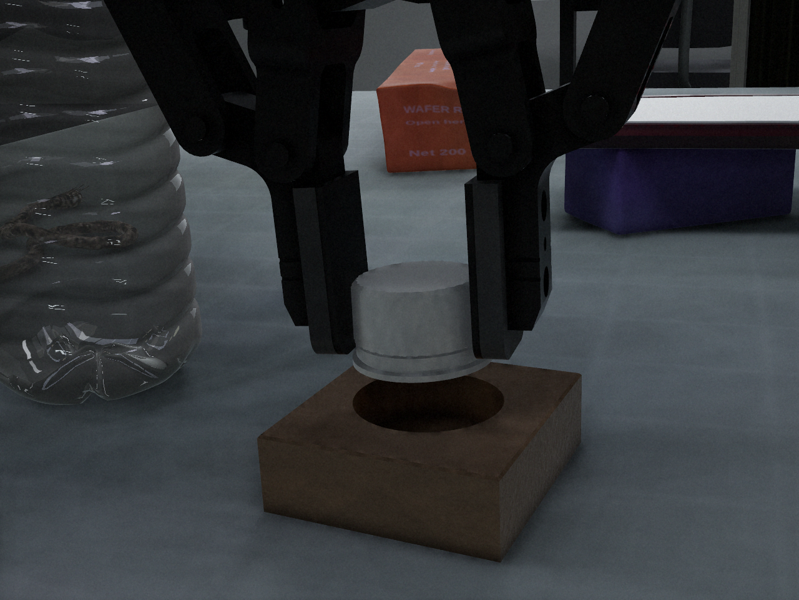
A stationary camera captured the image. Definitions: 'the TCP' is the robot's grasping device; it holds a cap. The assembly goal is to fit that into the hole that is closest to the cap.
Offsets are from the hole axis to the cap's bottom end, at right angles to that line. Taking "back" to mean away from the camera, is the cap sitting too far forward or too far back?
too far forward
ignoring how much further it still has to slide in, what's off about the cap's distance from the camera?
it's too close
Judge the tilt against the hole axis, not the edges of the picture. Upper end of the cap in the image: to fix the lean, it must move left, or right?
right
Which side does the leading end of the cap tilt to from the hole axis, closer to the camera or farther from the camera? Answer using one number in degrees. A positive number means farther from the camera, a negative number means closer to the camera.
-1
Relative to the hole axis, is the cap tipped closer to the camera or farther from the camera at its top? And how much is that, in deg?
farther, 1°
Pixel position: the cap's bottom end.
[423, 356]
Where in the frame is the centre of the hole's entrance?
[428, 399]
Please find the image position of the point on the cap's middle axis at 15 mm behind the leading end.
[418, 291]
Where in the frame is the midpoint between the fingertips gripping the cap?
[418, 316]
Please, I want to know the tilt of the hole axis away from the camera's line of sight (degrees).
66°
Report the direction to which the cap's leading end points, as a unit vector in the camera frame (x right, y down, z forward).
[0.08, 0.96, 0.28]
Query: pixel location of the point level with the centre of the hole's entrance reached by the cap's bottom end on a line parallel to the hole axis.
[424, 402]
